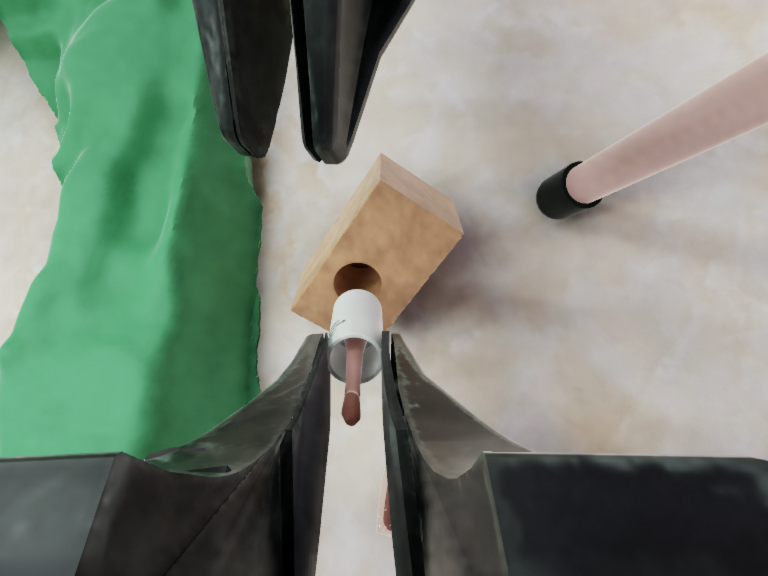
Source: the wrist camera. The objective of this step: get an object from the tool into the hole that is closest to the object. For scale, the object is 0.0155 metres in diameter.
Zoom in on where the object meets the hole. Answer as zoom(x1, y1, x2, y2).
zoom(170, 150, 500, 480)
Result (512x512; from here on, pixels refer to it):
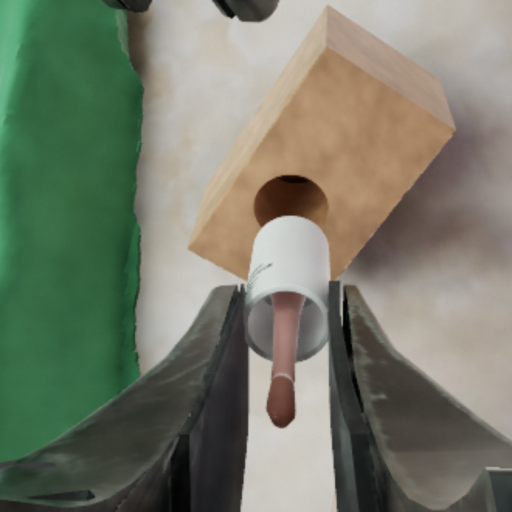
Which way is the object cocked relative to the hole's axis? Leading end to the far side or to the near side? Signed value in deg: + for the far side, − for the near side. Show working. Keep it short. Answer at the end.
Leading end at [291, 248]
50 mm back along its center line: [282, 389]
If it were straight, that would be at [276, 419]
The difference has a component of 29.4 px to the near side
At about 5.03 px/mm, that's 29.4 / 5.03 = 5.8 mm
Its tail end leans asin(5.8 / 50) = 7° that way, so its leading end points to the far side
Final answer: +7
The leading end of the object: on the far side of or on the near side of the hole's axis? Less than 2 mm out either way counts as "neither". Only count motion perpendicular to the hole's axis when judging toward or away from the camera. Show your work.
Leading end at [291, 248], hole at [291, 208]
Gap along the axis ≈ 23.8 mm
Pushed straight in, it lands at [295, 195]
Its miss has a component of 13.7 px to the near side
Scale that way ≈ 3.8 px/mm
Offset = 13.7 / 3.8 = 3.6 mm
Final answer: Near side
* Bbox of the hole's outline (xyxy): [253, 175, 328, 240]
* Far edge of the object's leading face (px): [288, 282]
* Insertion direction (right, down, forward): [0.00, -0.49, 0.87]
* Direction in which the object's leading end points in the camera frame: [-0.02, -0.38, 0.92]
